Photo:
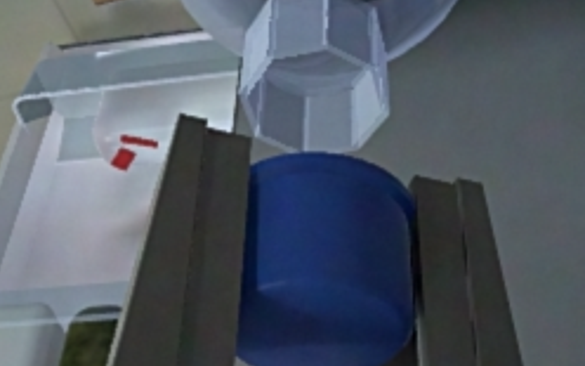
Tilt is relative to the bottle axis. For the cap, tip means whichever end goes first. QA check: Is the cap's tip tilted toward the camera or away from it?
The tip is tilted 6° toward the camera.
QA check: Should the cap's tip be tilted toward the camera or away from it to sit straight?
The tip should be tilted 6° away from the camera.
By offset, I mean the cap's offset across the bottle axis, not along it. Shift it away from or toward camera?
Toward
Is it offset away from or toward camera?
Away
